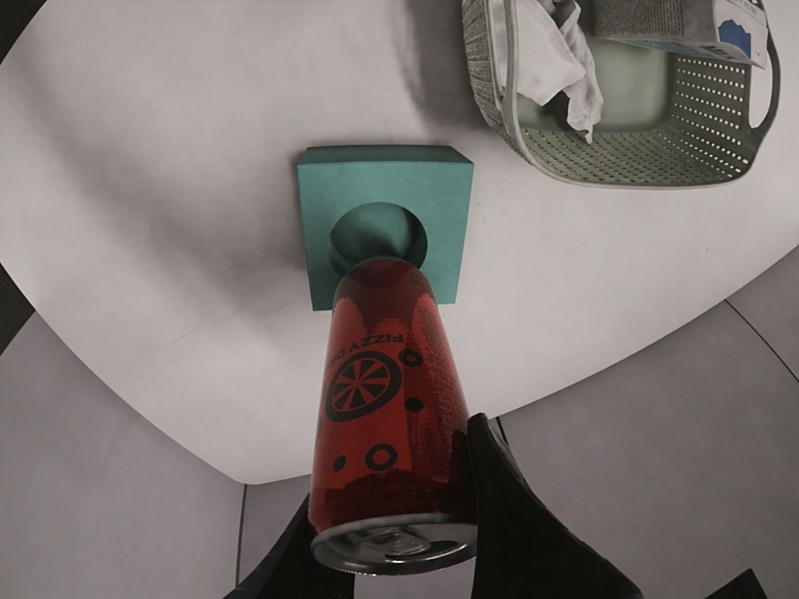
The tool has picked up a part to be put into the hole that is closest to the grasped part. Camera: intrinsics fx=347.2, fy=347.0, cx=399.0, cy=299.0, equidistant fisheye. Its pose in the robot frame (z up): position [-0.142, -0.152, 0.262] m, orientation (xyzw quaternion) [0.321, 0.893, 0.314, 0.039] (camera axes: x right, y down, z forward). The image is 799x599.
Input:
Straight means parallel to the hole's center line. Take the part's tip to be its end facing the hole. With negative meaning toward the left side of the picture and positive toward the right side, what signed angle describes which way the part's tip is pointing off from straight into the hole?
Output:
+2.6°
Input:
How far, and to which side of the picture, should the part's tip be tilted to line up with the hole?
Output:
2.6° to the left
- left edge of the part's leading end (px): (339, 302)
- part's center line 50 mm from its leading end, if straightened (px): (393, 355)
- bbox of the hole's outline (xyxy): [327, 201, 427, 290]
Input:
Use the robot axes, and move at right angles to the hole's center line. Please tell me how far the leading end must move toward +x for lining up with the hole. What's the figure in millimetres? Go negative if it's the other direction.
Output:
-14.2
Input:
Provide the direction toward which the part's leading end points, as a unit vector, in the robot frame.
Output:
[0.01, 0.10, -0.99]
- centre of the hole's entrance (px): (378, 249)
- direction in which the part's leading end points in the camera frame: [-0.08, -0.52, 0.85]
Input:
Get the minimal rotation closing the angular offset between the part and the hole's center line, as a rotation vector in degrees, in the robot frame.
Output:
[-6, 0, 0]
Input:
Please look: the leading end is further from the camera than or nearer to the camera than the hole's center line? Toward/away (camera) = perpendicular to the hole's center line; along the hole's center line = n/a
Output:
further
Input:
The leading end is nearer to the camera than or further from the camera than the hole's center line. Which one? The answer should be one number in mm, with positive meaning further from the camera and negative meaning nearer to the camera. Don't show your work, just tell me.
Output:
+25.7
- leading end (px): (383, 295)
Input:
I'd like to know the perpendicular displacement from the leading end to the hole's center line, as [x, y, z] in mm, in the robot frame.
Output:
[-14.2, -21.5, 0.0]
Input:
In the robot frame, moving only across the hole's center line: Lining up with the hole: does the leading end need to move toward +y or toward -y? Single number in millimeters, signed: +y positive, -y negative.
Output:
-21.5
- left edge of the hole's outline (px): (328, 257)
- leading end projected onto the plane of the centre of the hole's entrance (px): (382, 285)
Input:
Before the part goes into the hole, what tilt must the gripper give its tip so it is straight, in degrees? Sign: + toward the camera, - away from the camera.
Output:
+5.3°
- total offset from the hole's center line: 25.8 mm
